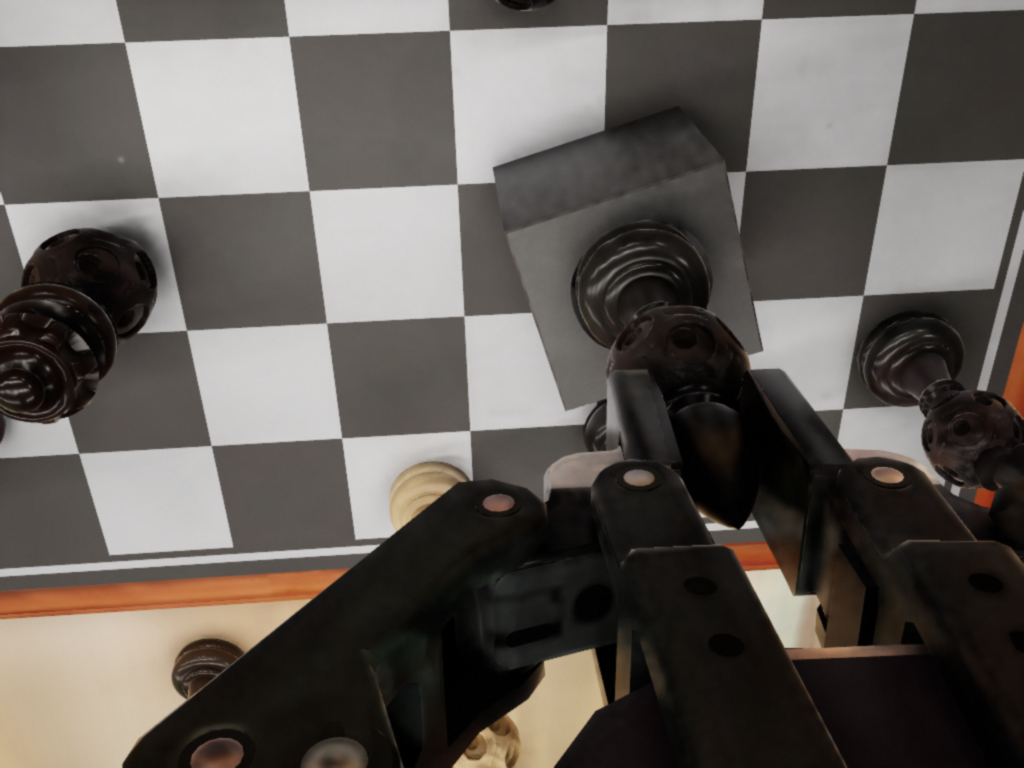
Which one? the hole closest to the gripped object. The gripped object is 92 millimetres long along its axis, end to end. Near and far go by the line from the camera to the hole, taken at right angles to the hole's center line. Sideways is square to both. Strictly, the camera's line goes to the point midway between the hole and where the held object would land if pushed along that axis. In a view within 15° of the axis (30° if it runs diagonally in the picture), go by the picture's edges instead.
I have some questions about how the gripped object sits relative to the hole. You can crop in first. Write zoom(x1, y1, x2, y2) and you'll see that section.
zoom(300, 70, 900, 670)
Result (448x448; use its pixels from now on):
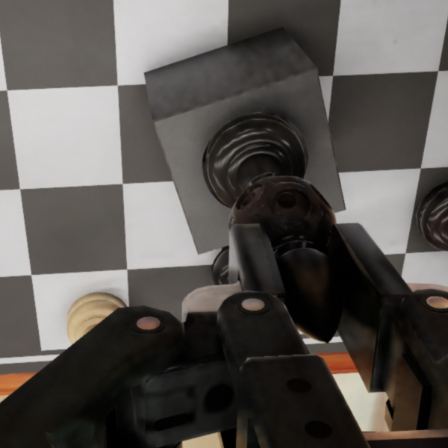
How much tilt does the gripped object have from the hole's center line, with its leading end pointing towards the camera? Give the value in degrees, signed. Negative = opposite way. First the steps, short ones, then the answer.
Leading end at [251, 156]
50 mm back along its center line: [283, 238]
If it were straight, that would be at [289, 240]
The difference has a component of 3.8 px towards the camera
At about 3.38 px/mm, that's 3.8 / 3.38 = 1.1 mm
Its back end leans asin(1.1 / 50) = 1° that way, so its leading end points away from the camera
Final answer: -1
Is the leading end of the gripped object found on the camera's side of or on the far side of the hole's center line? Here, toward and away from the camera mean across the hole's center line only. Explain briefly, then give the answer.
Leading end at [251, 156], hole at [255, 163]
Gap along the axis ≈ 4.8 mm
Pushed straight in, it lands at [248, 150]
Its miss has a component of 15.5 px towards the camera
Scale that way ≈ 2.85 px/mm
Offset = 15.5 / 2.85 = 5.4 mm
Final answer: Camera's side
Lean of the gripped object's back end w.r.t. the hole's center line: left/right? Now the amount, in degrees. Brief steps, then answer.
Leading end at [251, 156]
50 mm back along its center line: [283, 238]
If it were straight, that would be at [289, 240]
The difference has a component of 4.8 px left
At about 4.12 px/mm, that's 4.8 / 4.12 = 1.2 mm
Its back end leans asin(1.2 / 50) = 1° that way, so its leading end points right
Final answer: Left, 1 degree
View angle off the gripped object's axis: 26 degrees
